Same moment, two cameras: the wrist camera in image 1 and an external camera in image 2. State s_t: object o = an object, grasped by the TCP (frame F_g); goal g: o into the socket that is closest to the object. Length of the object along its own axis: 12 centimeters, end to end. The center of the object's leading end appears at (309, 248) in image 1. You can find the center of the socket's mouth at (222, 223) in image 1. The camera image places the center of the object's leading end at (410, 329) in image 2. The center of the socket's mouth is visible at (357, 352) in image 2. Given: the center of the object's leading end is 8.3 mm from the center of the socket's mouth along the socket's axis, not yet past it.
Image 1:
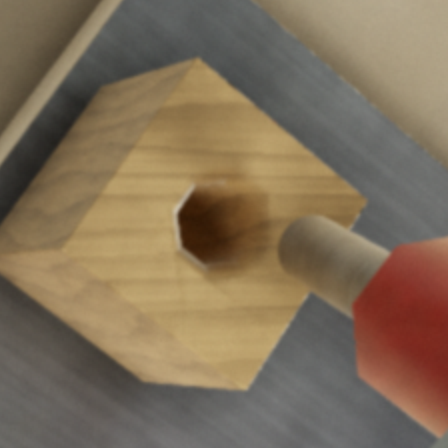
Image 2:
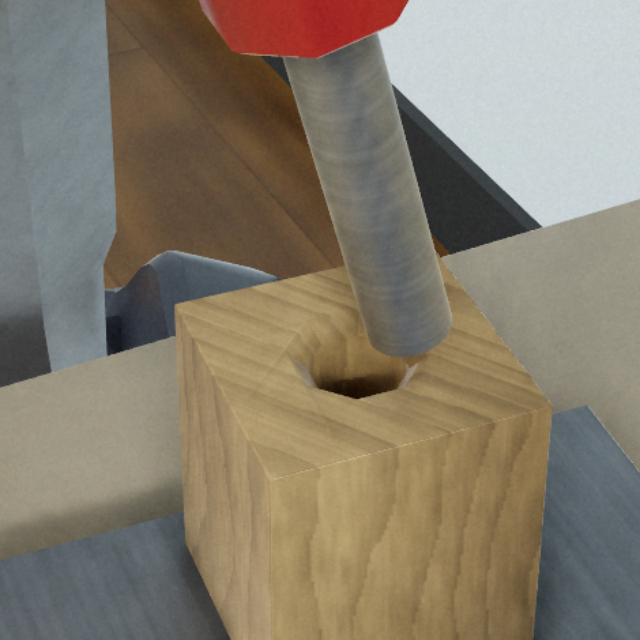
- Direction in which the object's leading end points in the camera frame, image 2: [0.19, 0.76, 0.62]
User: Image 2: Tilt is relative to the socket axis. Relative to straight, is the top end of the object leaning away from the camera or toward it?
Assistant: It leans 7.5 degrees toward the camera.
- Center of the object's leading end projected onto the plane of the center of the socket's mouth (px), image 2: (408, 396)
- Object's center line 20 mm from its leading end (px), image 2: (367, 175)
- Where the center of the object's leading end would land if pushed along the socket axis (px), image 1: (280, 250)
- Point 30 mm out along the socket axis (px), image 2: (361, 100)
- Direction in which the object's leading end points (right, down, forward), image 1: [-0.37, -0.13, 0.92]
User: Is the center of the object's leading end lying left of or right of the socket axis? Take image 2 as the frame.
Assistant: Right
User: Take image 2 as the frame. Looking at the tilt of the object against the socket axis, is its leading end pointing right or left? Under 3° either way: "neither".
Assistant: Right
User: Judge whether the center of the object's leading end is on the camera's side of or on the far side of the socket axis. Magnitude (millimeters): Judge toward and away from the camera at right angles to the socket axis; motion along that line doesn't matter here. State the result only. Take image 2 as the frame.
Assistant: 6.9 mm to the camera's side
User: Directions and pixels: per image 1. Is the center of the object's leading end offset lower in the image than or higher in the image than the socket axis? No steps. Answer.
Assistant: Lower
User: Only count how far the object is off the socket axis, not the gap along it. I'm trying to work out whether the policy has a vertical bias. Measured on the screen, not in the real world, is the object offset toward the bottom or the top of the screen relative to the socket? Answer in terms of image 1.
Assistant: Bottom
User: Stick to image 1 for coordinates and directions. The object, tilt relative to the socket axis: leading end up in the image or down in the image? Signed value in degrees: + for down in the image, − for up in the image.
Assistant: -12.2
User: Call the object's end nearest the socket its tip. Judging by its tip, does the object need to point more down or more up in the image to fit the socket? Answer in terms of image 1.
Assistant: down
